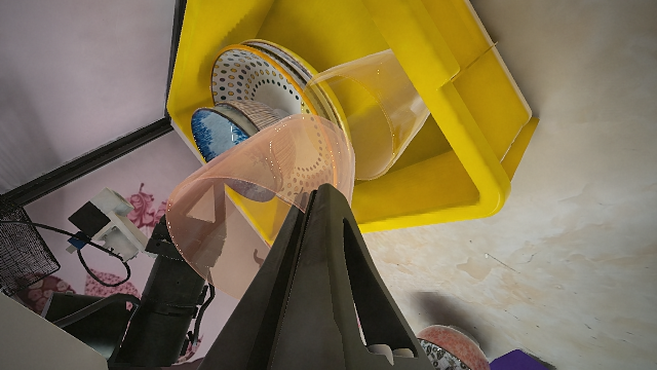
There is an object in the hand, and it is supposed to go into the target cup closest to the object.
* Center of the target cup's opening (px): [343, 130]
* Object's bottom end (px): [310, 156]
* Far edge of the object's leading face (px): [285, 179]
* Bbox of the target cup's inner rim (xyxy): [302, 74, 392, 178]
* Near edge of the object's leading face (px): [341, 128]
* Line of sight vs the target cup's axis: 49.3°
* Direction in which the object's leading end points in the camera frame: [0.26, -0.55, 0.79]
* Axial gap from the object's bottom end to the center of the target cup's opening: 30.2 mm
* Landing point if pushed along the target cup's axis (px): [338, 135]
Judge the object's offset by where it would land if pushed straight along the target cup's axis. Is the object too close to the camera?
No.
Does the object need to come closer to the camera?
Yes.
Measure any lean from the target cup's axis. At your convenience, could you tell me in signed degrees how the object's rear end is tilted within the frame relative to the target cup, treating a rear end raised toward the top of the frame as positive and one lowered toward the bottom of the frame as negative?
-11.6°
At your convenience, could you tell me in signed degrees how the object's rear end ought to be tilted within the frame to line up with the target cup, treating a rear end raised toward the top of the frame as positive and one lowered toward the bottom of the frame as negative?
+11.6°
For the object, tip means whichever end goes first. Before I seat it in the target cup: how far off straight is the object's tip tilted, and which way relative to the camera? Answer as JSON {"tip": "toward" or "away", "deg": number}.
{"tip": "away", "deg": 23.9}
